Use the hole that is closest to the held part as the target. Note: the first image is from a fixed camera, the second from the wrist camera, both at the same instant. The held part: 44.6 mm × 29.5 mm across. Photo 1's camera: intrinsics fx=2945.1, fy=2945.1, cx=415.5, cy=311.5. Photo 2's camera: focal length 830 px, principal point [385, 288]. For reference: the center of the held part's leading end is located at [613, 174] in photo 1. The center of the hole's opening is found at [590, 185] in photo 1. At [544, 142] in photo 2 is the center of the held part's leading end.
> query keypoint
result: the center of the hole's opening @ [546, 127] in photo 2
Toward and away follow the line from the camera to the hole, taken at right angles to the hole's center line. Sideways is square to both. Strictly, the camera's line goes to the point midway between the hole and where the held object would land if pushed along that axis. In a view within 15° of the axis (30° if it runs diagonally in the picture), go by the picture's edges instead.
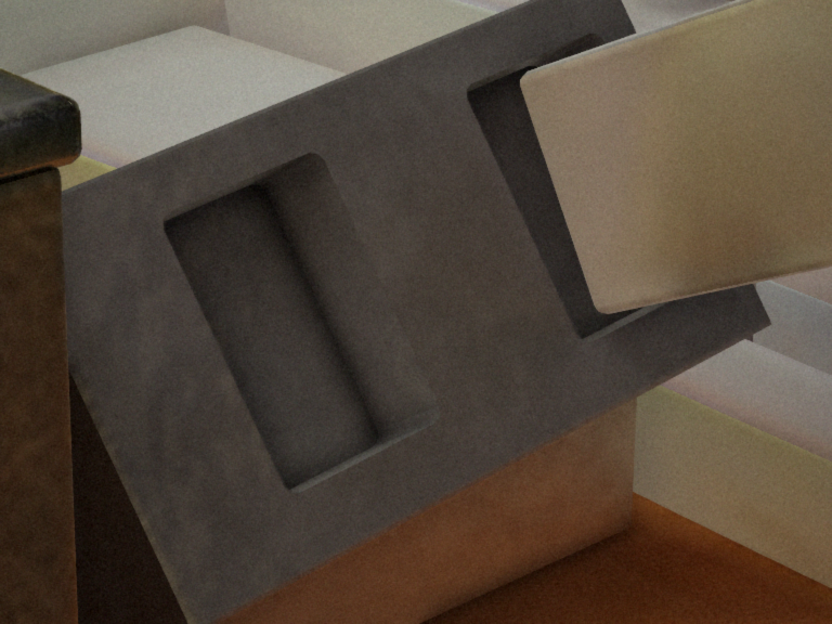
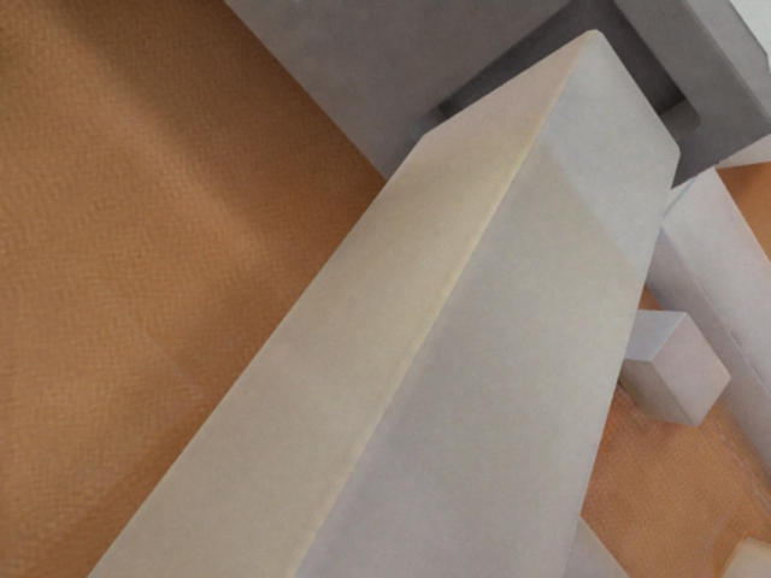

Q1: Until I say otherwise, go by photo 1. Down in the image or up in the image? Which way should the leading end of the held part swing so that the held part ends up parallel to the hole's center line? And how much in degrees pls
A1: down, 6°
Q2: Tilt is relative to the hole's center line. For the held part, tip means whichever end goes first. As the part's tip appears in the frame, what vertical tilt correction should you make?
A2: Tip tilted down
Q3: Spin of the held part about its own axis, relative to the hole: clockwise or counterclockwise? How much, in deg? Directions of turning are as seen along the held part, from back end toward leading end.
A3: clockwise, 3°
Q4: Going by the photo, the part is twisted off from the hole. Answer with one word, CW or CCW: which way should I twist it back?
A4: CCW
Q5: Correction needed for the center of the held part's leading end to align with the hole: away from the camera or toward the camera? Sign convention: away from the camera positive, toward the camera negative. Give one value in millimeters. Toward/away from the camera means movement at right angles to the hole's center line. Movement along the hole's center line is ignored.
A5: -0.8
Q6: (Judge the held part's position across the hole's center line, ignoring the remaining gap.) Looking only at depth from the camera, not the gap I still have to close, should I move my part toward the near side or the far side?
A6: Toward the near side.
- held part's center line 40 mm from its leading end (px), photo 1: [764, 133]
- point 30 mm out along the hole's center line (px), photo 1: [695, 136]
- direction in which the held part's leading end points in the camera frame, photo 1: [-0.57, 0.13, 0.81]
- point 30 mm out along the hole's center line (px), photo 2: [521, 198]
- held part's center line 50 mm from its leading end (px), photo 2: [464, 292]
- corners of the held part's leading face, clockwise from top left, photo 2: [421, 135], [598, 22], [684, 150], [501, 238]
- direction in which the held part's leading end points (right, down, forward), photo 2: [0.38, -0.59, 0.71]
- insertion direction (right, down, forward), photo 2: [0.30, -0.57, 0.77]
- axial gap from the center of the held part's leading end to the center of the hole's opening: 5.7 mm
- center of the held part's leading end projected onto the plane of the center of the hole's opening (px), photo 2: [548, 130]
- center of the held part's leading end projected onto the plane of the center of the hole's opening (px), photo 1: [594, 183]
